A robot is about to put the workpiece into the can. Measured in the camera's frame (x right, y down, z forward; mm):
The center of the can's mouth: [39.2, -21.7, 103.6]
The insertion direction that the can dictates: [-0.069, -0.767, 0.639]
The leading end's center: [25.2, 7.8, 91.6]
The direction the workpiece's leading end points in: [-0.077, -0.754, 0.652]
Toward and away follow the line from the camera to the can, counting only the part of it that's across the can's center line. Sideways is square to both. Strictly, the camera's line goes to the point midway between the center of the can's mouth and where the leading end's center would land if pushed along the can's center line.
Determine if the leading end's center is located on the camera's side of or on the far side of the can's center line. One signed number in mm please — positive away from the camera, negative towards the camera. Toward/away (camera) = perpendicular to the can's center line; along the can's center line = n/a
1.1
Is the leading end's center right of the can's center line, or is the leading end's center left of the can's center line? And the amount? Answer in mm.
left, 18.7 mm
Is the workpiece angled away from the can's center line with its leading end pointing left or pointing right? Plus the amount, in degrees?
left, 1°
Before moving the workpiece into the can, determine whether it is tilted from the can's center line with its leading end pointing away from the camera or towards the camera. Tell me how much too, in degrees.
away, 1°
